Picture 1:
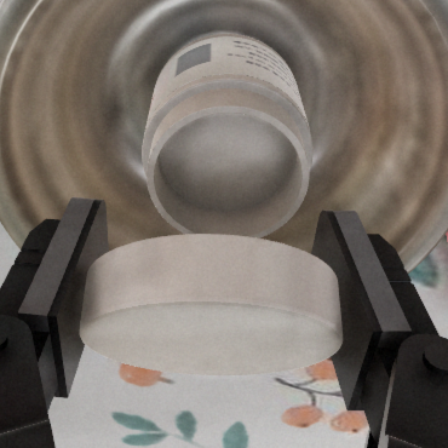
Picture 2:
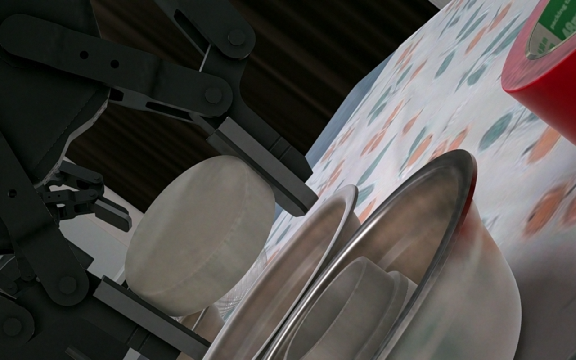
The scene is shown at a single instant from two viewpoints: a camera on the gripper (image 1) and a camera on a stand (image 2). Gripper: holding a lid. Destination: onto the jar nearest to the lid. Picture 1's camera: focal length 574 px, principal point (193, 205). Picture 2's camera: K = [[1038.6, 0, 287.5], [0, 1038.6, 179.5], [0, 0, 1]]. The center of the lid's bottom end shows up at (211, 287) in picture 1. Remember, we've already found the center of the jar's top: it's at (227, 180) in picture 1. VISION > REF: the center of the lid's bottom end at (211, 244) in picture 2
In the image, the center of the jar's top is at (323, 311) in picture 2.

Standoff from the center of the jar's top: 4.06 cm
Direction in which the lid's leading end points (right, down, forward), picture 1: [0.04, -0.87, 0.49]
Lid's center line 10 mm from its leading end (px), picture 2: (189, 226)
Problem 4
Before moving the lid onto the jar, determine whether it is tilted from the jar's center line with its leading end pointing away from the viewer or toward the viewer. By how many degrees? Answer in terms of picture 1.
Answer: Toward, 26°
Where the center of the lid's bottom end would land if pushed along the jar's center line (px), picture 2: (317, 322)
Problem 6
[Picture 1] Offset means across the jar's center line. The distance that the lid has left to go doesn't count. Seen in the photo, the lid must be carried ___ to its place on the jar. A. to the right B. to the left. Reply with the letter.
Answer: A
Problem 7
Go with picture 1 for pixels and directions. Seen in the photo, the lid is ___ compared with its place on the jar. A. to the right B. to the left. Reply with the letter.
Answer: B
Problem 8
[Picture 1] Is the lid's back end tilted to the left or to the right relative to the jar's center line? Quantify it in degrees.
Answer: Left, 1°
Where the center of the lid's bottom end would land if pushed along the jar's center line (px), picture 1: (212, 182)
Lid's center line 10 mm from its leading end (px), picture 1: (210, 335)
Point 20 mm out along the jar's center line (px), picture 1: (228, 226)
